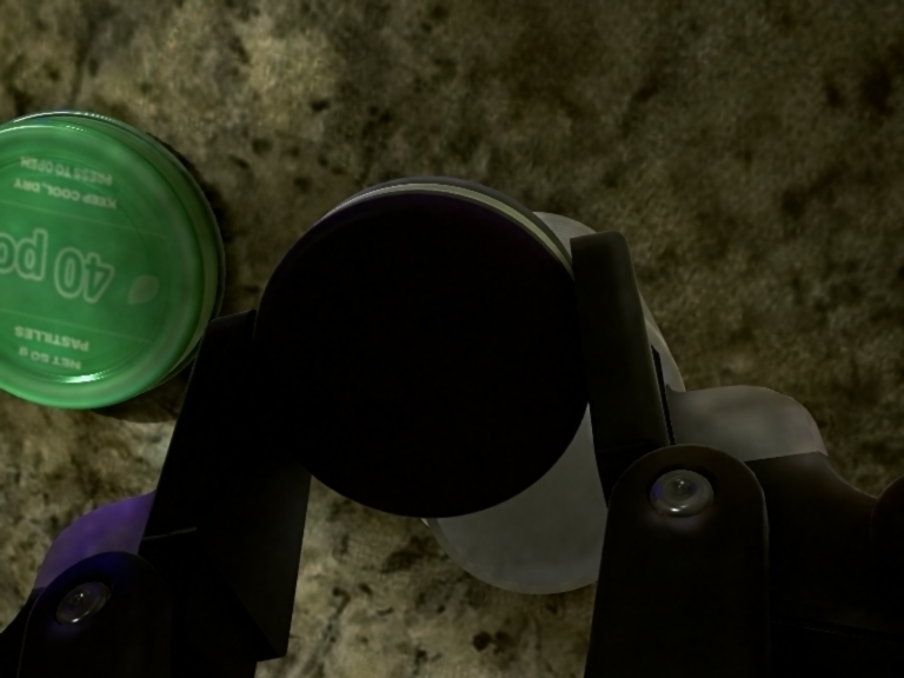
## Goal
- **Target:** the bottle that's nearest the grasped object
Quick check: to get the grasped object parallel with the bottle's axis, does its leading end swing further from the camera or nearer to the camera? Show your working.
If it were straight, the grasped object would be seen about 16° from end-on
It's seen about 19° from end-on
Its rear end leans 19 - 16 = 3° further from the camera, so its leading end points nearer to the camera
Answer: Further
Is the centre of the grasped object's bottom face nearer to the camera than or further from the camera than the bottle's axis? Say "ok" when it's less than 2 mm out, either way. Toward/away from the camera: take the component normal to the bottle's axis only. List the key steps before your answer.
Leading end at (433, 331), bottle at (537, 488)
Gap along the axis ≈ 9.1 mm
Pushed straight on, it lands at (439, 313)
Its miss has a component of 163.4 px nearer to the camera
Scale that way ≈ 6.73 px/mm
Offset = 163.4 / 6.73 = 24.3 mm
Answer: Nearer
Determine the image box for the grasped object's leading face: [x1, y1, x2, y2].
[280, 175, 590, 472]
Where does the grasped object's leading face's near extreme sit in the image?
(445, 175)
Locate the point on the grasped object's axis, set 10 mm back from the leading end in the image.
(423, 357)
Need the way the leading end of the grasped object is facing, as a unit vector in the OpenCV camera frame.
[0.10, -0.31, 0.94]
